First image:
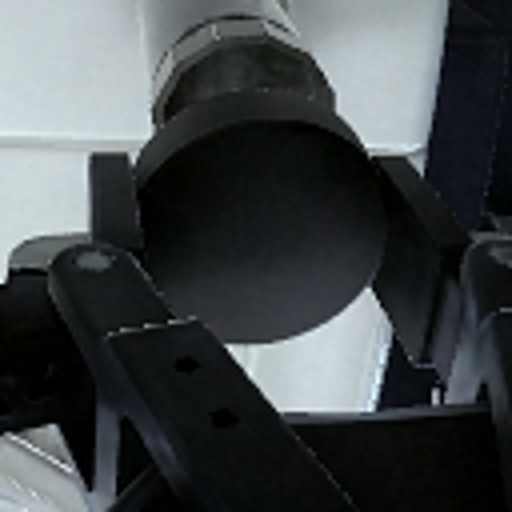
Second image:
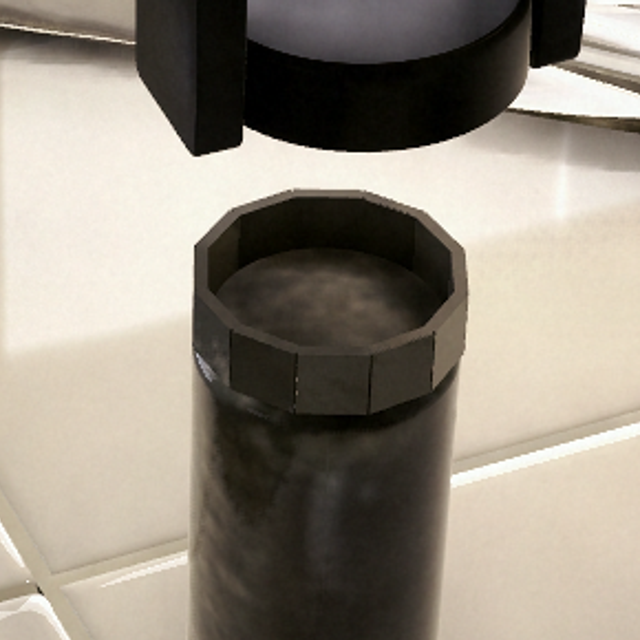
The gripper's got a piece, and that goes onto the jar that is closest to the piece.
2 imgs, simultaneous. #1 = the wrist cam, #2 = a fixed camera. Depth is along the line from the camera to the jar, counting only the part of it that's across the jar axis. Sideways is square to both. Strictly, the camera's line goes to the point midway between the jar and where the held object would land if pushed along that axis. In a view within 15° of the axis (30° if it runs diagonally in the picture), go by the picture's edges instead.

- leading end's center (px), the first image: (250, 203)
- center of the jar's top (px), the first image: (245, 123)
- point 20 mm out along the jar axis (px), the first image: (260, 165)
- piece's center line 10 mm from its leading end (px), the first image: (259, 234)
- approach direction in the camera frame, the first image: [0.02, -0.39, 0.92]
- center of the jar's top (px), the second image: (330, 268)
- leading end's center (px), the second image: (361, 63)
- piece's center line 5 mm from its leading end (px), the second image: (361, 31)
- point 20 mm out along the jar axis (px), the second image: (336, 153)
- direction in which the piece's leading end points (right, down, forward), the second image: [0.01, 0.80, 0.60]
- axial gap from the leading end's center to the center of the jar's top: 33.1 mm
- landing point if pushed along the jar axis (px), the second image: (350, 256)
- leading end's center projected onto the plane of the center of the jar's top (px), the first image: (227, 129)
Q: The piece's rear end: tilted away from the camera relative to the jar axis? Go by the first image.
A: yes
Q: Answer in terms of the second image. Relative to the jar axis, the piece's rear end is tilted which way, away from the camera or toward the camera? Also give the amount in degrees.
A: 3° away
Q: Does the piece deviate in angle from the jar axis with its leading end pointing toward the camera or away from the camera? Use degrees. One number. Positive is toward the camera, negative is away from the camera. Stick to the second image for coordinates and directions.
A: 3
